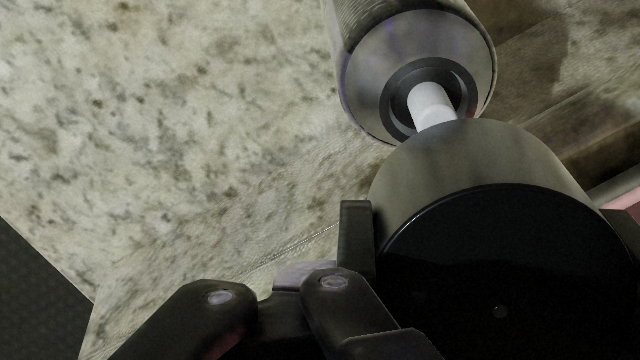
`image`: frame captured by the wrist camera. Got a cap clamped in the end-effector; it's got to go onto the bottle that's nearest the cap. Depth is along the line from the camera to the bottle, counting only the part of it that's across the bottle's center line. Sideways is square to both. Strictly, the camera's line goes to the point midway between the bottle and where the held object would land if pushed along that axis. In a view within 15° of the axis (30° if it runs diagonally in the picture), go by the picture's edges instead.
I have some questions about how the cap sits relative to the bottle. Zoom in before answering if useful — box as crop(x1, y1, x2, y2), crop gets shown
crop(250, 20, 590, 360)
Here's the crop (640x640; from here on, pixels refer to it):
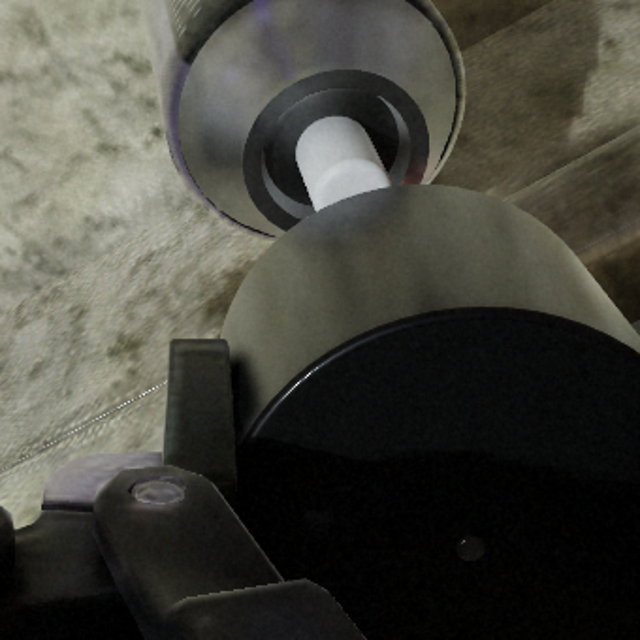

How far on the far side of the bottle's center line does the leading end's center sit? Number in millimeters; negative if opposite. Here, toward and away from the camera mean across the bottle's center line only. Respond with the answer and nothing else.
+8.4

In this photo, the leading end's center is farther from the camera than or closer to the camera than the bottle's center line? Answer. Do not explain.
Farther

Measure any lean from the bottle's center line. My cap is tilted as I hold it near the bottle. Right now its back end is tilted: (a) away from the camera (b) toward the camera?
b

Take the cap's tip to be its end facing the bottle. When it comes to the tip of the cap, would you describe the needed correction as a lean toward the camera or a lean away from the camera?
Toward

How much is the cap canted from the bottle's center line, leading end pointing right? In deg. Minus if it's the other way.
+1

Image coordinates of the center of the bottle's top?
(353, 198)

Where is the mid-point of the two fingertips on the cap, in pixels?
(423, 407)

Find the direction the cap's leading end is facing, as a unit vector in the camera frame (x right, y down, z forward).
[0.06, -0.33, 0.94]

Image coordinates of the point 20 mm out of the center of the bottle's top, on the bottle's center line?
(383, 264)

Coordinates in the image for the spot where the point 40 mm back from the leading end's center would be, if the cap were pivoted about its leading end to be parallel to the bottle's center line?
(498, 581)

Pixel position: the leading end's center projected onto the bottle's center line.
(406, 317)

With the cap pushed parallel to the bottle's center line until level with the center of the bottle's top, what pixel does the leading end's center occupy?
(359, 247)
